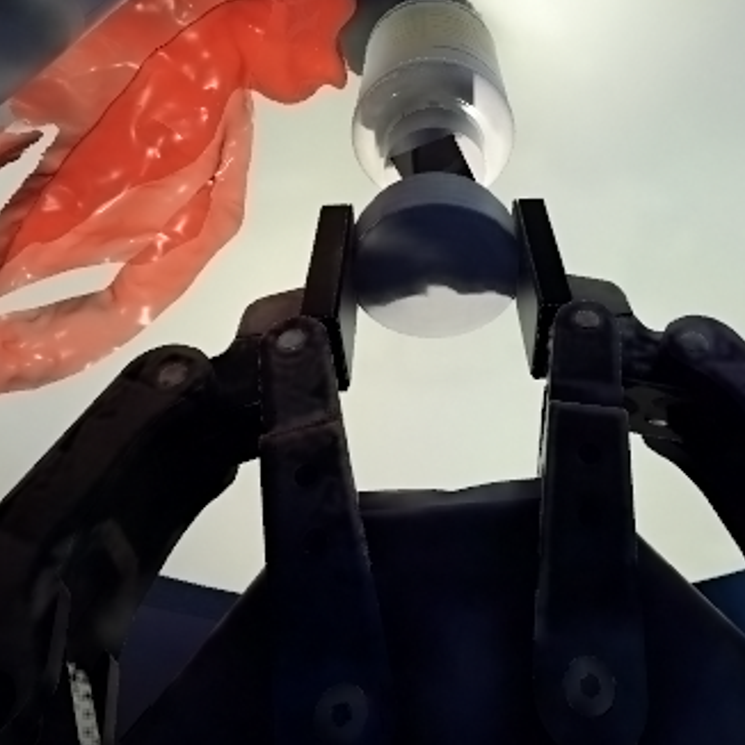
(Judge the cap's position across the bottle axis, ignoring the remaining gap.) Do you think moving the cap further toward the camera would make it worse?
Yes
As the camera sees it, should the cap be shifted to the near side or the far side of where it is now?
the far side
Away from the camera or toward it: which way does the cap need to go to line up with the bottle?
away
